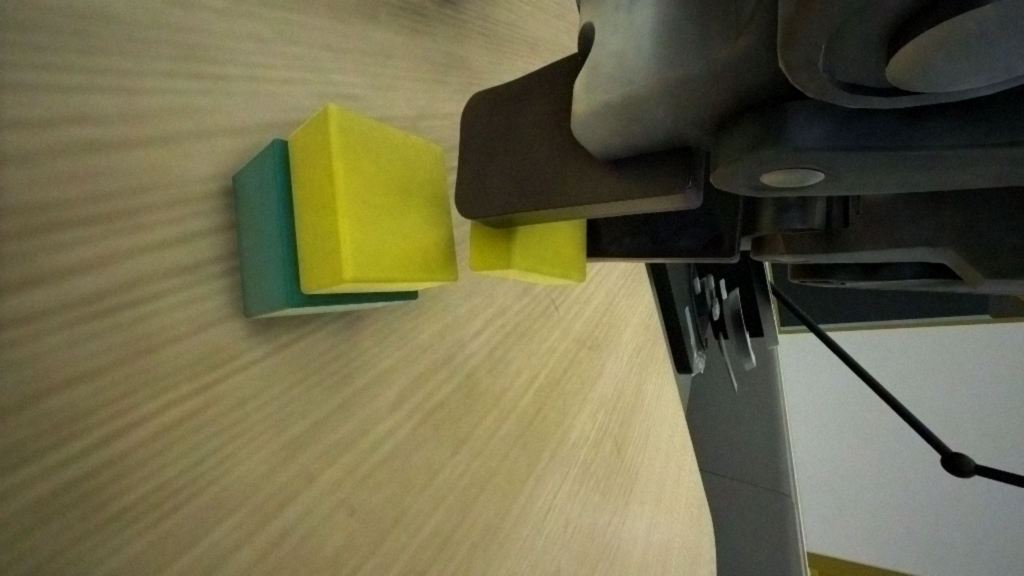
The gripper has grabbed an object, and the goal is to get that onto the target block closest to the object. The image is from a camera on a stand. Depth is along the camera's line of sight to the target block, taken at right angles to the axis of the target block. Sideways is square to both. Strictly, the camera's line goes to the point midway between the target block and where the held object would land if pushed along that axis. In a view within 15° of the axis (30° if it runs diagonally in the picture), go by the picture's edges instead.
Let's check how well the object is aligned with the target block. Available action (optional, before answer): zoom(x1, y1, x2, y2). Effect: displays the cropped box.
zoom(240, 0, 650, 410)
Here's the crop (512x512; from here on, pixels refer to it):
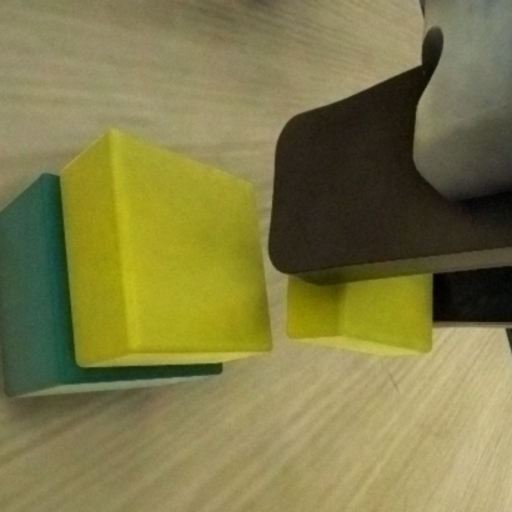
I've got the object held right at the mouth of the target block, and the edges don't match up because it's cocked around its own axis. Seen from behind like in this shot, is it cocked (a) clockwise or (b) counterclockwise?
a
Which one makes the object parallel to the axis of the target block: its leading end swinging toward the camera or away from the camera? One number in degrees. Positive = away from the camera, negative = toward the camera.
-3
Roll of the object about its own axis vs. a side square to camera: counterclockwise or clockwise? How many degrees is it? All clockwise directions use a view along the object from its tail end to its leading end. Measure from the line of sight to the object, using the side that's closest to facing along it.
Clockwise, 22°
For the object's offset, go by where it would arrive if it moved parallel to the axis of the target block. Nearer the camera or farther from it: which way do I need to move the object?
Nearer the camera.
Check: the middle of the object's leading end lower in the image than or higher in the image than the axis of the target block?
Lower
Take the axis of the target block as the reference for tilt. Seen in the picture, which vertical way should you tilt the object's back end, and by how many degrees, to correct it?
Up, 5°
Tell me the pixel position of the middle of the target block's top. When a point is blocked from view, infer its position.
[204, 253]
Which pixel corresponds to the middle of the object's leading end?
[341, 257]
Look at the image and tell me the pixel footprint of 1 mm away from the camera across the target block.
4.6
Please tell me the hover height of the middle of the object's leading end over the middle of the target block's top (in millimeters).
14.7 mm
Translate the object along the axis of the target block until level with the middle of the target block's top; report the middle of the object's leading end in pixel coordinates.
[280, 277]
